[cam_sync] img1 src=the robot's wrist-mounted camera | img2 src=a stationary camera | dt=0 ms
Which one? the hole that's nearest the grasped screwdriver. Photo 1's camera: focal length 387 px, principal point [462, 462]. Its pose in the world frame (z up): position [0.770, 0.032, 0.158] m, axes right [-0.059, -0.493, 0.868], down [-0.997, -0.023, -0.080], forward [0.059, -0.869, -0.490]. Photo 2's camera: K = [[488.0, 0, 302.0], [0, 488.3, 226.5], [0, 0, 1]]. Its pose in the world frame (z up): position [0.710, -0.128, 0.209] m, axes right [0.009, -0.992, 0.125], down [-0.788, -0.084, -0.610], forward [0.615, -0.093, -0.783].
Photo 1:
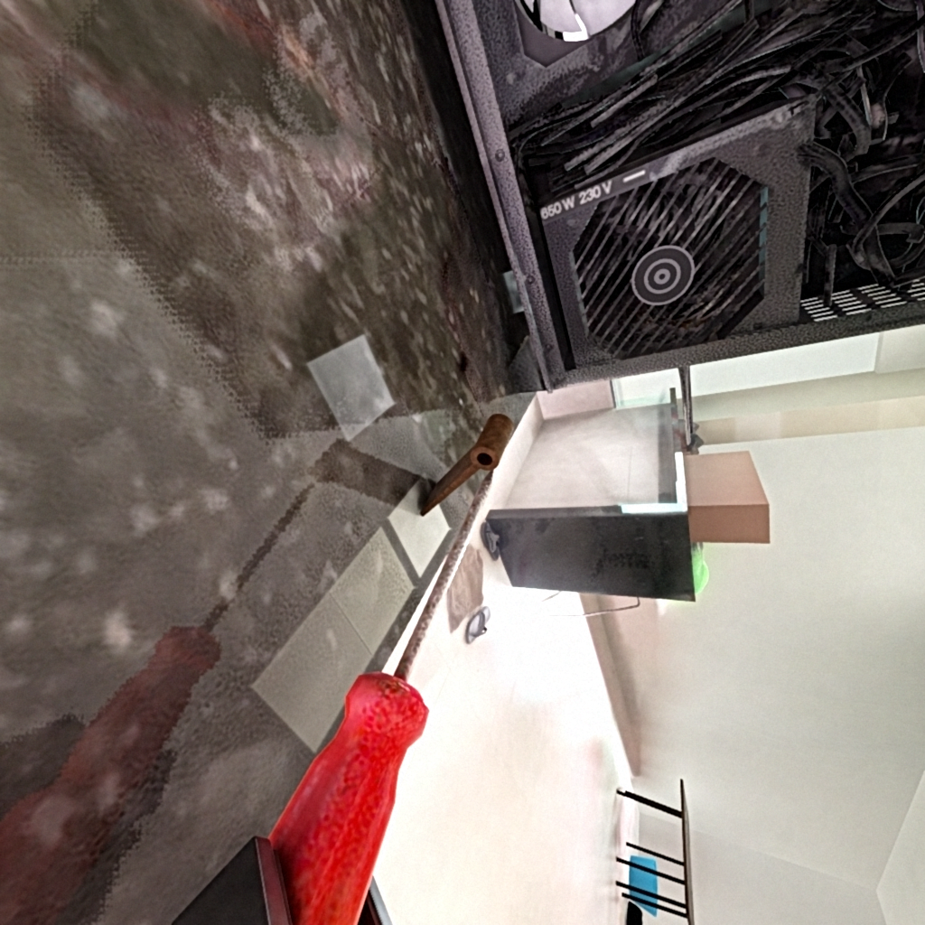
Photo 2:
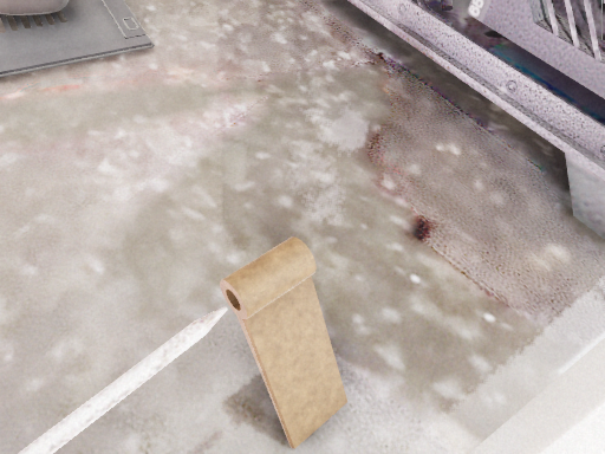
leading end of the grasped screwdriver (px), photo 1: [492, 469]
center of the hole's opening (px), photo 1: [484, 459]
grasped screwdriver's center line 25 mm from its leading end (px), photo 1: [473, 513]
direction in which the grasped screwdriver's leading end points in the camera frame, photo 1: [0.36, -0.68, 0.64]
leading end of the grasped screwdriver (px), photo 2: [226, 307]
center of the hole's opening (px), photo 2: [233, 299]
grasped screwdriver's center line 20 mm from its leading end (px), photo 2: [165, 354]
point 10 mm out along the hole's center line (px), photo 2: [204, 318]
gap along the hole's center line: 4 mm
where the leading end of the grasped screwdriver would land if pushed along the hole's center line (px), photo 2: [239, 299]
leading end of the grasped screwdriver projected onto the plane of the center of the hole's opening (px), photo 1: [495, 463]
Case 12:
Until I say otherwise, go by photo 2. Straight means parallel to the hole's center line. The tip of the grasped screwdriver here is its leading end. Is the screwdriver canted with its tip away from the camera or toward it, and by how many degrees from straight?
Tip toward the camera, 1.5°
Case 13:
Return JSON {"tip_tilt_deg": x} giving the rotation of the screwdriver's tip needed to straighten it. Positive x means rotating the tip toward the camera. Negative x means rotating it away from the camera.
{"tip_tilt_deg": -1.5}
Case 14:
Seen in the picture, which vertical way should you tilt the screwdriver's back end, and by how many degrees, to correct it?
Up, 4.1°
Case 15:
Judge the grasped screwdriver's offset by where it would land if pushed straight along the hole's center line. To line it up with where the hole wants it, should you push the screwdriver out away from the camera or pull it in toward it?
Push out
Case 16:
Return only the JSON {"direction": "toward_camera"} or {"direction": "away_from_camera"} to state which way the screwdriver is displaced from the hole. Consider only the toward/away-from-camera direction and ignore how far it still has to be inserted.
{"direction": "toward_camera"}
